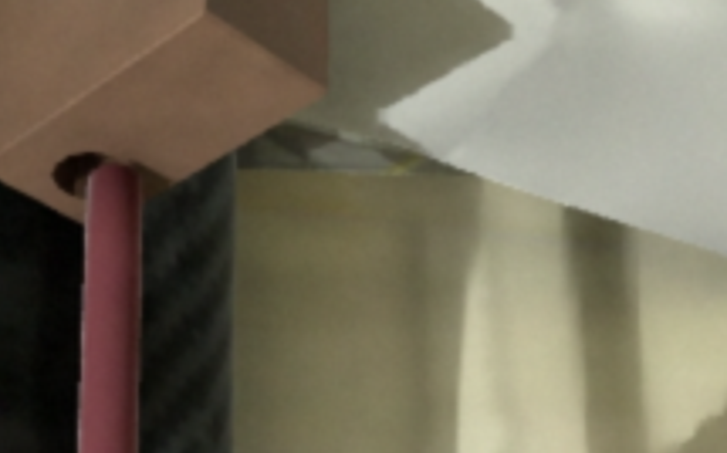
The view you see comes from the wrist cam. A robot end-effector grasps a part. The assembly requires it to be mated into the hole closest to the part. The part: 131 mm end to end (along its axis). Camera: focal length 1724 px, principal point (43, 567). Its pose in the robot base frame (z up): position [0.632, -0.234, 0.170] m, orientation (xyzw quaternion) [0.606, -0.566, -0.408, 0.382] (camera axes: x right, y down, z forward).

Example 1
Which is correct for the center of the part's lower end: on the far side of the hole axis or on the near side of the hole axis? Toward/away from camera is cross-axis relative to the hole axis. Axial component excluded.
near side
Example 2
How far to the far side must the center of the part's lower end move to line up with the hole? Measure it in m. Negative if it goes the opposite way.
0.002
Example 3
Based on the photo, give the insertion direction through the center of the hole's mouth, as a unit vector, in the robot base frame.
[0.00, 0.00, -1.00]
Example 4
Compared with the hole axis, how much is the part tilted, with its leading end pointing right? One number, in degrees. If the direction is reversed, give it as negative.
-1
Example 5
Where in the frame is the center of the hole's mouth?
(92, 176)
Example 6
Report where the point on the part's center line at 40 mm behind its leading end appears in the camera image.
(109, 398)
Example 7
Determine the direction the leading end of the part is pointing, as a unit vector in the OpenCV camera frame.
[0.04, -0.92, 0.38]
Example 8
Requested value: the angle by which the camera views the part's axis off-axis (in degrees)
55°
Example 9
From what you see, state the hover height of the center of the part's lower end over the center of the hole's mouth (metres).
0.001 m
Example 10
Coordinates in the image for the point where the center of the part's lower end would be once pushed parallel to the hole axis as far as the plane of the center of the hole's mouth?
(115, 169)
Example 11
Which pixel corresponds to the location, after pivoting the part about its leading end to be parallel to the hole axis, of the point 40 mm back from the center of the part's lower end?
(103, 399)
